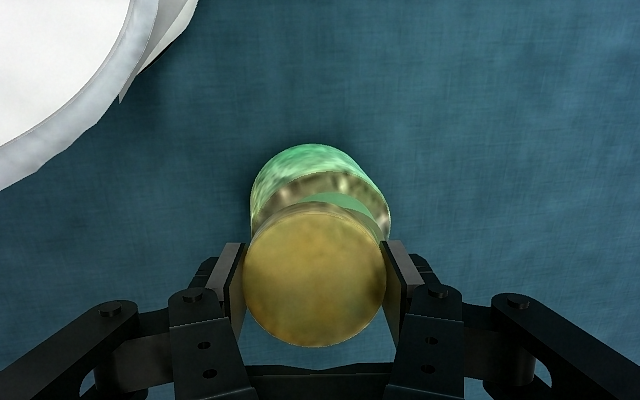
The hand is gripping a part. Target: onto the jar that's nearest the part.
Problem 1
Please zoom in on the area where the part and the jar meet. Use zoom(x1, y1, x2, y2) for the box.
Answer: zoom(220, 50, 510, 340)
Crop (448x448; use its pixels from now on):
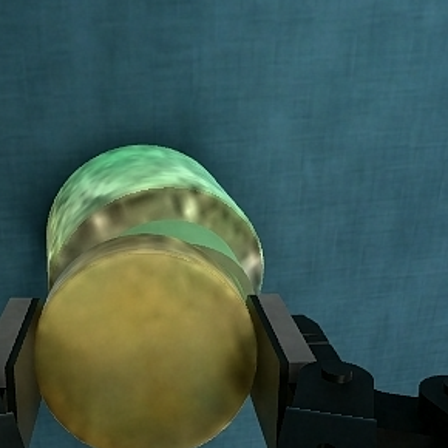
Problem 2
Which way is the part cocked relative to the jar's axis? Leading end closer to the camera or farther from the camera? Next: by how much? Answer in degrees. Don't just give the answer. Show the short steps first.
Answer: If it were straight, the part would be seen about 36° from end-on
It's seen about 22° from end-on
Its back end leans 36 - 22 = 14° closer to the camera, so its leading end points farther from the camera
Final answer: Farther, 14 deg
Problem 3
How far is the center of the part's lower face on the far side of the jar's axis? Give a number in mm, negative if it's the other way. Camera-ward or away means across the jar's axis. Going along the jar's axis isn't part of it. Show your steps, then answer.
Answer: Leading end at (144, 333), jar at (173, 320)
Gap along the axis ≈ 9.0 mm
Pushed straight on, it lands at (138, 312)
Its miss has a component of 19.2 px closer to the camera
Scale that way ≈ 3.43 px/mm
Offset = 19.2 / 3.43 = 5.6 mm
Final answer: -5.6
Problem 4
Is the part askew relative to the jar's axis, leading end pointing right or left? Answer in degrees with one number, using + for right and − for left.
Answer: +5
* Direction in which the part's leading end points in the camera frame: [-0.02, -0.24, 0.97]
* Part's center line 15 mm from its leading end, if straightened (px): (157, 373)
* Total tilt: 16 deg
